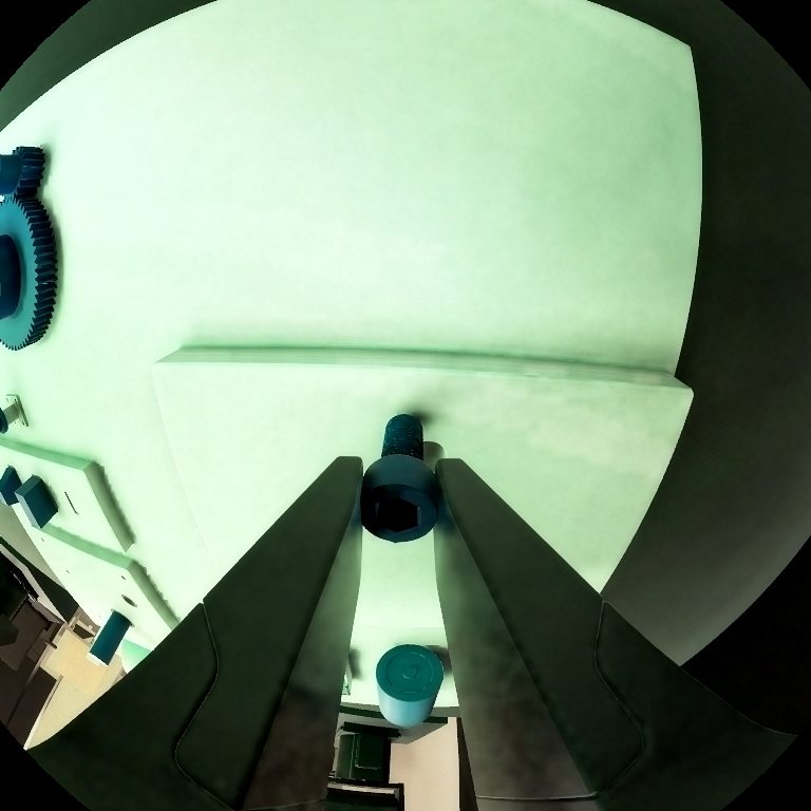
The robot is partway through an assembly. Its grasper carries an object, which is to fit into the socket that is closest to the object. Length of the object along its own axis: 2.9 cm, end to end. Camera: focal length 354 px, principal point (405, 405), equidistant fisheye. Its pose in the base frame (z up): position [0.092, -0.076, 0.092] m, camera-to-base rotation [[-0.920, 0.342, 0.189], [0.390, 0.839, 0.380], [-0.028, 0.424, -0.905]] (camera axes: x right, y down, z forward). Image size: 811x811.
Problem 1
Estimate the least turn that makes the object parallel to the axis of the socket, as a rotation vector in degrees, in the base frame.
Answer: [0, -1, 0]
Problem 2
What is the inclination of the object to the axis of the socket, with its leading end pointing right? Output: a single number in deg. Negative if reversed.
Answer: 1
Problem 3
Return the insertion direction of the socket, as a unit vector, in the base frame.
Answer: [0.00, 0.00, -1.00]
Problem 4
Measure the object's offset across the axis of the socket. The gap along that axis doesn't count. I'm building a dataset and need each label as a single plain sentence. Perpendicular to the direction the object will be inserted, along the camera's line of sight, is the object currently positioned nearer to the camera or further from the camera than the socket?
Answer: It is positioned nearer to the camera.
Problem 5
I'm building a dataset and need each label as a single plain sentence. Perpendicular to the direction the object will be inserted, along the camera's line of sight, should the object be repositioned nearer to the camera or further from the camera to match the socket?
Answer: It should be repositioned further from the camera.
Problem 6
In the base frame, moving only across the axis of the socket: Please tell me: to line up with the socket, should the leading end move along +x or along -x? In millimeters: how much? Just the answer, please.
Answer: 1.5 mm -x
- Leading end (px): (404, 429)
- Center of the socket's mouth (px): (427, 457)
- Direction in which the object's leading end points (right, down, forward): [0.04, -0.43, 0.90]
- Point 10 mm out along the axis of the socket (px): (429, 482)
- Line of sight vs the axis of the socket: 34 deg
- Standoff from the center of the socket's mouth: 3.0 mm
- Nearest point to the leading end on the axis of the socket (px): (428, 464)
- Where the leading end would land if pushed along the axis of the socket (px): (404, 422)
